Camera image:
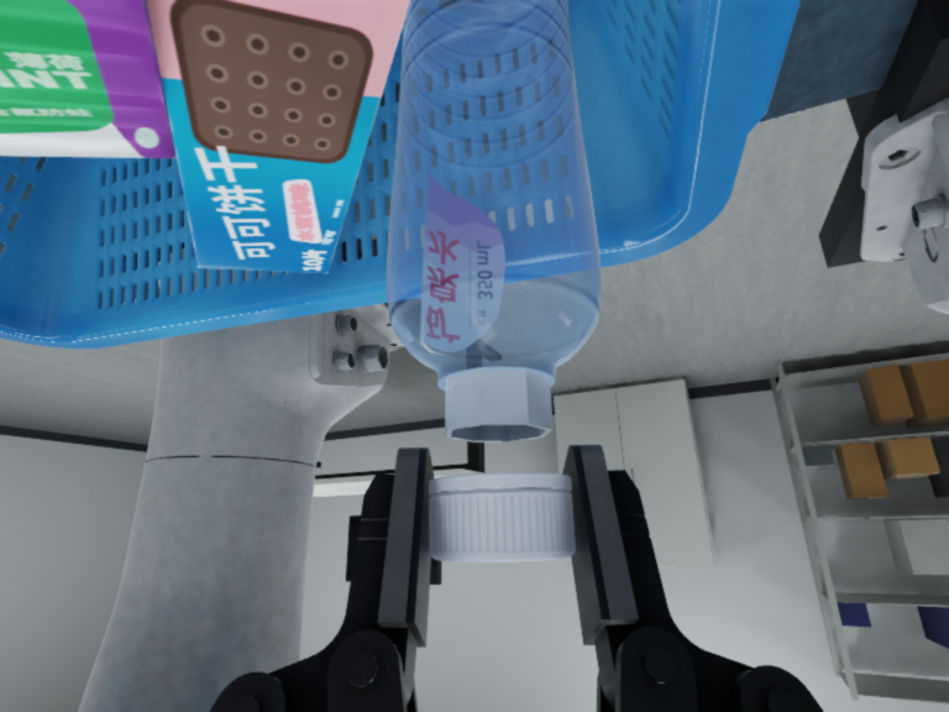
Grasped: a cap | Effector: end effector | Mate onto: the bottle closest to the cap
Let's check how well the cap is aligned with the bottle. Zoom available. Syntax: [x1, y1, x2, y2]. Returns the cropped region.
[380, 390, 620, 630]
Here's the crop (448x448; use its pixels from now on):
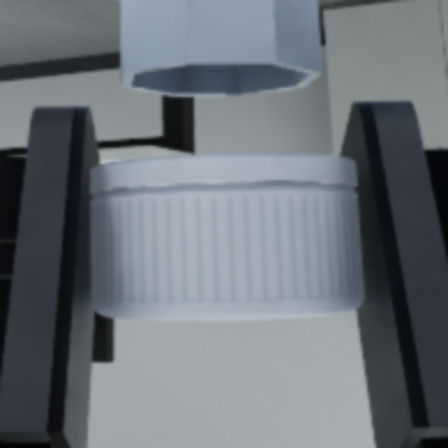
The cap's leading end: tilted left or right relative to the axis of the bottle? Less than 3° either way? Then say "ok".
ok
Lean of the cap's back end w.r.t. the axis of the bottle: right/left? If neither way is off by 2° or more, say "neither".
neither
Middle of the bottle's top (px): [219, 80]
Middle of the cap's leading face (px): [222, 166]
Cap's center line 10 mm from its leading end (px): [225, 250]
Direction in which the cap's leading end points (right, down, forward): [-0.02, -0.95, 0.32]
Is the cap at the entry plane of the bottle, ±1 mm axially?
No
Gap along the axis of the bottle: 11 mm
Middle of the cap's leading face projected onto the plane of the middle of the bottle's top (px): [219, 75]
